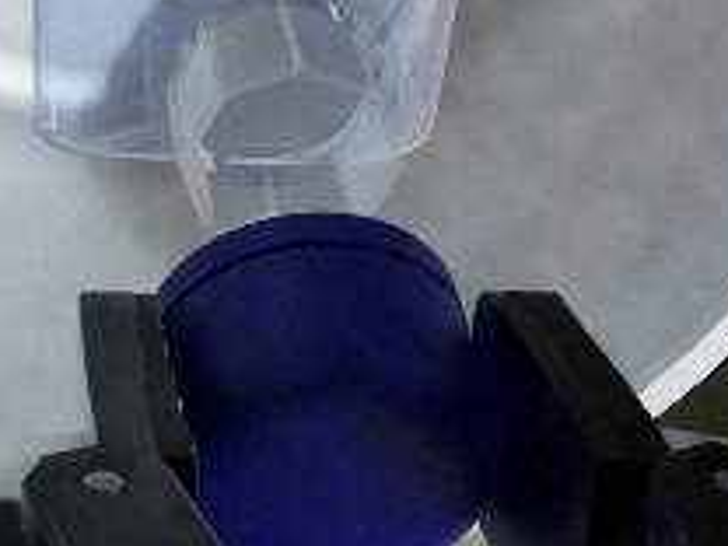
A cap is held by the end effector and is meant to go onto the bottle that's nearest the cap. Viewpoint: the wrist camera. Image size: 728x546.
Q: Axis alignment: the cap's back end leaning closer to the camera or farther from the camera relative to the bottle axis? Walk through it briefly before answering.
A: If it were straight, the cap would be seen about 37° from end-on
It's seen about 46° from end-on
Its back end leans 46 - 37 = 9° farther from the camera, so its leading end points closer to the camera
Answer: Farther
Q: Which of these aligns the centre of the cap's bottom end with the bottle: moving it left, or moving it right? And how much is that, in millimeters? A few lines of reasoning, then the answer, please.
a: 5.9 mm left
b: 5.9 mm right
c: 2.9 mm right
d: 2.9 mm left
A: Leading end at x=300, y=331, bottle at x=290, y=163
Gap along the axis ≈ 32.1 mm
Pushed straight on, it lands at x=265, y=165
Its miss has a component of 25.5 px left
Scale that way ≈ 8.79 px/mm
Offset = 25.5 / 8.79 = 2.9 mm
Answer: c
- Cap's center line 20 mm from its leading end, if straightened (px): x=328, y=463
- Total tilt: 8°
